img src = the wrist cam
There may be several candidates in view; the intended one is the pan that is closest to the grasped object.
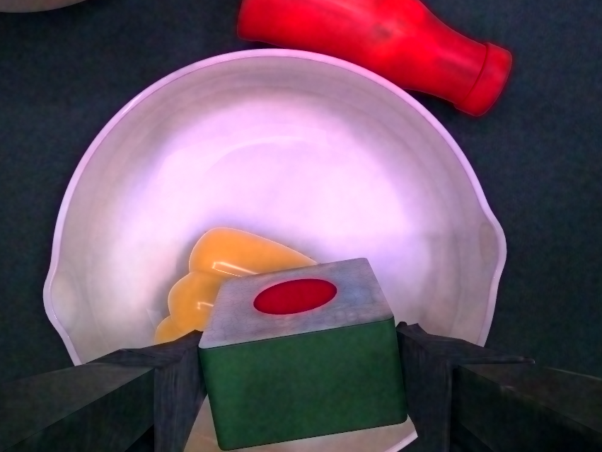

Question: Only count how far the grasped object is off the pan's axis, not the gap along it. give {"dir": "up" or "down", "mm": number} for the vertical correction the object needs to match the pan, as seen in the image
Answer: {"dir": "up", "mm": 8}
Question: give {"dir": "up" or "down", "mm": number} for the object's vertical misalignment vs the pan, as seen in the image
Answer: {"dir": "down", "mm": 8}
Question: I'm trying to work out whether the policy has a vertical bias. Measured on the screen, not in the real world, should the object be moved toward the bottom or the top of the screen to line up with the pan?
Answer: Top
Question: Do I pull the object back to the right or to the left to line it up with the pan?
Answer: left
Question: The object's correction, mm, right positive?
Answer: -7 mm
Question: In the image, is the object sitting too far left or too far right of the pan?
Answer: Right
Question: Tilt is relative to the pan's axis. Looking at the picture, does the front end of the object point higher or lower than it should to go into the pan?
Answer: higher
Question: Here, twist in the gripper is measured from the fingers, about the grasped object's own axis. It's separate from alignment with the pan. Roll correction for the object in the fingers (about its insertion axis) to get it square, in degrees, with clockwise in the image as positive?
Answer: 9.8°
